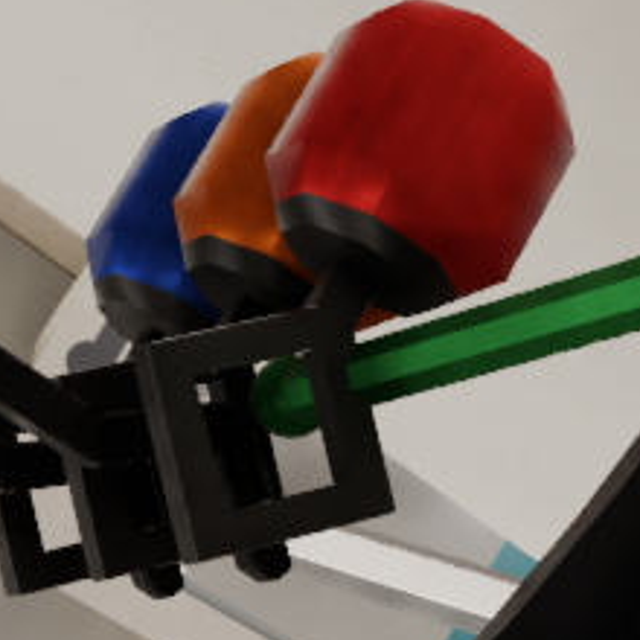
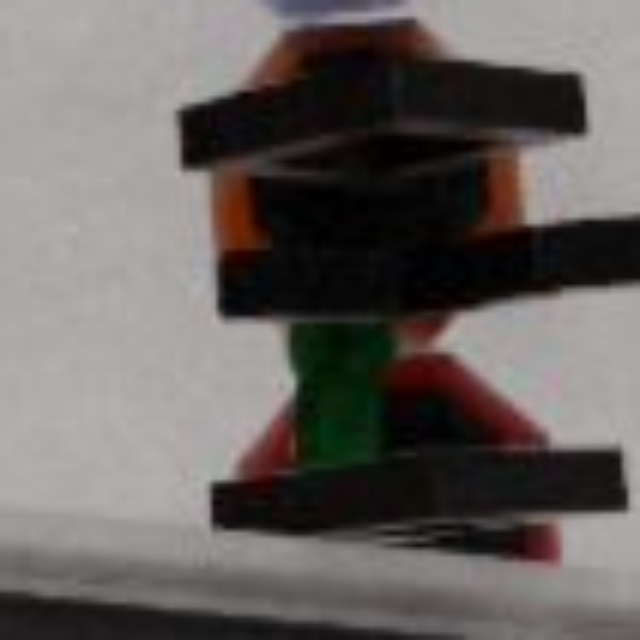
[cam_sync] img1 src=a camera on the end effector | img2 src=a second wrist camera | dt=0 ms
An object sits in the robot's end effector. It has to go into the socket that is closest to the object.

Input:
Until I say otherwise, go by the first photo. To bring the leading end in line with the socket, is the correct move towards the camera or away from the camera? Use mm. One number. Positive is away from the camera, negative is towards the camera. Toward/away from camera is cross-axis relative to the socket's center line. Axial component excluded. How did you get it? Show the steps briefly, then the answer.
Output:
The first photo: leading end at (268, 403), socket at (177, 454)
The second photo: leading end at (345, 286), socket at (385, 152)
Let g be the gap along the axis, d the offset away from the first photo's camera, and s the offset downward in the first photo
s ≈ -1.6 mm
In the first photo it looks 6.5 mm out along the axis: 0.35 g + 0.94 d + 0.01 s = 6.5
In the second photo it looks 6.1 mm out along the axis: 0.99 g + 0.11 d - 0.11 s = 6.1
Solving: g = 5.4 mm, d = 4.9 mm
=> -4.9
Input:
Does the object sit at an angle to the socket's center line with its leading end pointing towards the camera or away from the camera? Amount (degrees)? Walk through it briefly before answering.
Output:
Leading end at (268, 403)
30 mm back along its center line: (556, 318)
If it were straight, that would be at (460, 348)
The difference has a component of 106.9 px away from the camera
At about 15.43 px/mm, that's 106.9 / 15.43 = 6.9 mm
Its tail end leans asin(6.9 / 30) = 13° that way, so its leading end points towards the camera
=> 13° towards
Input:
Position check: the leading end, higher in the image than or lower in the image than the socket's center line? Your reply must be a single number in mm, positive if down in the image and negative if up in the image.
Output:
-1.6
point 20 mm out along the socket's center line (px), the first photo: (290, 424)
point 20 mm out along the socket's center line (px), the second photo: (427, 591)
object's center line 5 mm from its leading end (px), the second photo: (338, 392)
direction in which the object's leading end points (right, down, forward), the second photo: [0.07, -1.00, 0.00]
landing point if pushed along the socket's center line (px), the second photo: (335, 172)
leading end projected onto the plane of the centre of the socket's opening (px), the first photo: (238, 412)
